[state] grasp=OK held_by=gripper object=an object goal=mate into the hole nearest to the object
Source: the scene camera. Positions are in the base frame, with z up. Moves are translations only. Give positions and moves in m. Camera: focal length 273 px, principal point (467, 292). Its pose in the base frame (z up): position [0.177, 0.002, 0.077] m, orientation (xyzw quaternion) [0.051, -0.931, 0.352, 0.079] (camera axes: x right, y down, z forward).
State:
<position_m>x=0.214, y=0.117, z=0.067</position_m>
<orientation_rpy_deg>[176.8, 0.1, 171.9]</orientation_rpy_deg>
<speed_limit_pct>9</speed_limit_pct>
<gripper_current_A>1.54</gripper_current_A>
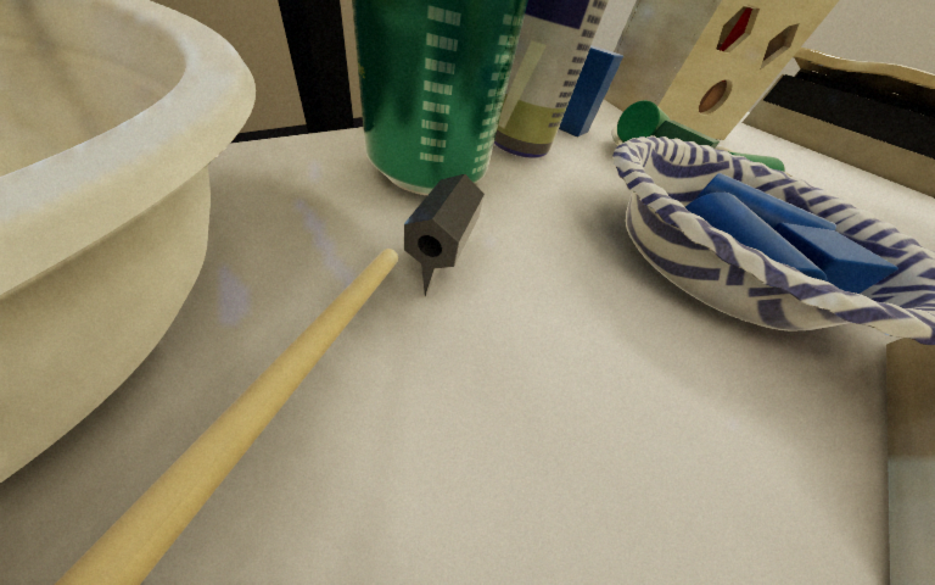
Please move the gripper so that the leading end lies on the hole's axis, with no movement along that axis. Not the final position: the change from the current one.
x=-0.006, y=0.001, z=-0.004
